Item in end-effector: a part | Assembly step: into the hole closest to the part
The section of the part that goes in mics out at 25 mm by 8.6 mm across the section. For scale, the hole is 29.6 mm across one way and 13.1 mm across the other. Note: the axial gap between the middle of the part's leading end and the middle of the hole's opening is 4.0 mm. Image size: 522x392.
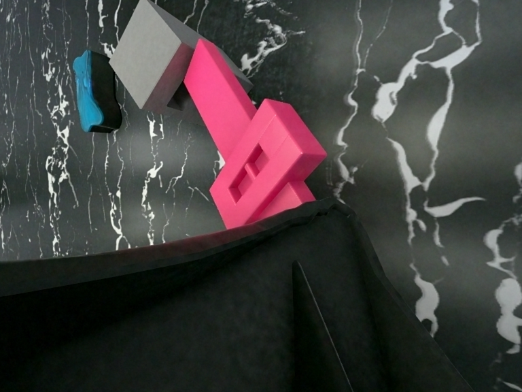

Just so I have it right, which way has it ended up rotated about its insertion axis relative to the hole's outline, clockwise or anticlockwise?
Anticlockwise
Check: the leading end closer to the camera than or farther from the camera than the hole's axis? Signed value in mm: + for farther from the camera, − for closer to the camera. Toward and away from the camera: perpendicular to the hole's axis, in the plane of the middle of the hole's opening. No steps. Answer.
-14
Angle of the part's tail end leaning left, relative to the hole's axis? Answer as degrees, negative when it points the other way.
+7
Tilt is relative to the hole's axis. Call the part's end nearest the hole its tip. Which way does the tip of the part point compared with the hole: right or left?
Right
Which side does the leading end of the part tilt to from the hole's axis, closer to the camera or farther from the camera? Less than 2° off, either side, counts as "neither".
Farther
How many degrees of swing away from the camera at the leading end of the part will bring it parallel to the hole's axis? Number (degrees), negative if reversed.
-9
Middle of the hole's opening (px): [187, 89]
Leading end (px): [197, 62]
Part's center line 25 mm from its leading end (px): [215, 92]
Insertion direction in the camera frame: [-0.58, -0.76, 0.29]
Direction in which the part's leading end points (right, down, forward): [-0.44, -0.79, 0.43]
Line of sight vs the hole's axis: 47°
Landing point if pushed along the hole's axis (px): [194, 58]
